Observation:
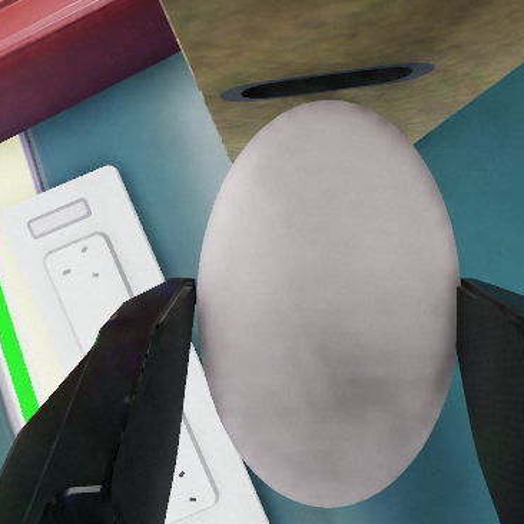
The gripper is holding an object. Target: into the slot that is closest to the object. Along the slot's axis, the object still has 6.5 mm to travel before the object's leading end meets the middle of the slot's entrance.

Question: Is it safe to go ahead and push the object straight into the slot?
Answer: No. Swing the object's rear end 8° to the right and 6° away from the viewer, pivoting on its leading end. Shift the object 11.5 mm away from the viewer. Then slide it straight in.
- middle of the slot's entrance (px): (326, 83)
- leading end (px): (330, 100)
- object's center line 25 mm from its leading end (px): (329, 228)
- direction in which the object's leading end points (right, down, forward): [0.02, -1.00, 0.06]
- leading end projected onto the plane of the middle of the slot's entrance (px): (326, 66)
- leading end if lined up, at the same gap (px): (330, 113)
